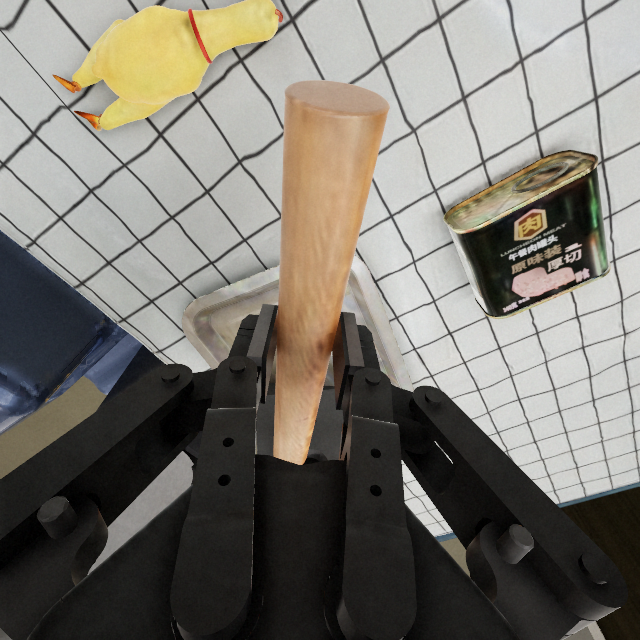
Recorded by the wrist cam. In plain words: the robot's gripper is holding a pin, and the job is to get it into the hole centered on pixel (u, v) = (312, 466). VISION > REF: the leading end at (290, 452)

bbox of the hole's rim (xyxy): [295, 449, 329, 485]
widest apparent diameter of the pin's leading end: 35 px
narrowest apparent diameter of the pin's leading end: 34 px
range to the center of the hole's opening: 28.7 cm
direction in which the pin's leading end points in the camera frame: [-0.11, 0.66, 0.75]
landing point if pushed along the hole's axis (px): (289, 458)
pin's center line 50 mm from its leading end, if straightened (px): (295, 424)

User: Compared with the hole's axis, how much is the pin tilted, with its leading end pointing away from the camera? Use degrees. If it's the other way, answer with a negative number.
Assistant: 1

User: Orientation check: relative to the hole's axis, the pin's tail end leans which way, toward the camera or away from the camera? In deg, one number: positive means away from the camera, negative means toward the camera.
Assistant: -1

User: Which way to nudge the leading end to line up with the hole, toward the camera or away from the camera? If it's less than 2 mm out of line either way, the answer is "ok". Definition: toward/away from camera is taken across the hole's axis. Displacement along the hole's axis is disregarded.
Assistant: ok

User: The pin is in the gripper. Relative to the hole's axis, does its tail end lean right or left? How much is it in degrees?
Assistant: left, 1°
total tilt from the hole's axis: 1°
